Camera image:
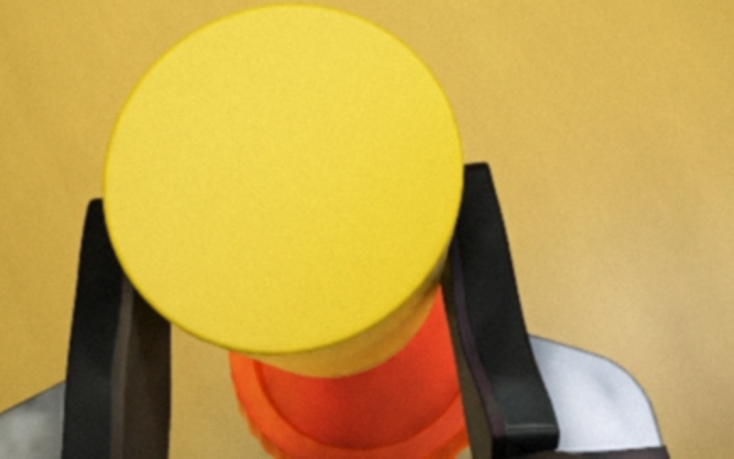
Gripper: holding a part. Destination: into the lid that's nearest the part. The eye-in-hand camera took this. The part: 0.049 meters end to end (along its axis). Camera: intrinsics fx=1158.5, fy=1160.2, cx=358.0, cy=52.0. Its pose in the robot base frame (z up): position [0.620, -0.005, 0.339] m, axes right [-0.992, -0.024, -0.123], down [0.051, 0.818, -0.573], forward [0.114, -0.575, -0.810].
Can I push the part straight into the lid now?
No. Tilt the part's rear end 12° farther from the camera, pivoting on its lower end. Shift the part 1.5 mm right. Then push it straight in.
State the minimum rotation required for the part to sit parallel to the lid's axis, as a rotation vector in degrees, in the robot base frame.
[12, 2, 0]
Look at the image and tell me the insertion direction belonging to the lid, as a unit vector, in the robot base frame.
[0.00, 0.00, -1.00]
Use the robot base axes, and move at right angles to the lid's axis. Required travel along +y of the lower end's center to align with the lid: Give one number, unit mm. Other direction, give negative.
-1.0
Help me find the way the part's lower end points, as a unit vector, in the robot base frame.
[0.04, -0.21, -0.98]
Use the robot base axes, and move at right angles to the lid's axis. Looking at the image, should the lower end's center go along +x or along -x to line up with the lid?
-x
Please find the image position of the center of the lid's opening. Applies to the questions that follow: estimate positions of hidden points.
x=362, y=334
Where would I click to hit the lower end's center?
x=328, y=262
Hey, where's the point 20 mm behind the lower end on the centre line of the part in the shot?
x=312, y=229
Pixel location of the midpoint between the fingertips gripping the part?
x=299, y=215
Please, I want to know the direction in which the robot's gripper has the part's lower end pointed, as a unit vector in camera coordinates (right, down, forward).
[0.09, 0.39, 0.92]
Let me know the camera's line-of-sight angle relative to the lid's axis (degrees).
23
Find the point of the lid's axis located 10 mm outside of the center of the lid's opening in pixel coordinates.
x=355, y=312
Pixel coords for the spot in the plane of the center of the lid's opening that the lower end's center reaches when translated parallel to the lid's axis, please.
x=354, y=340
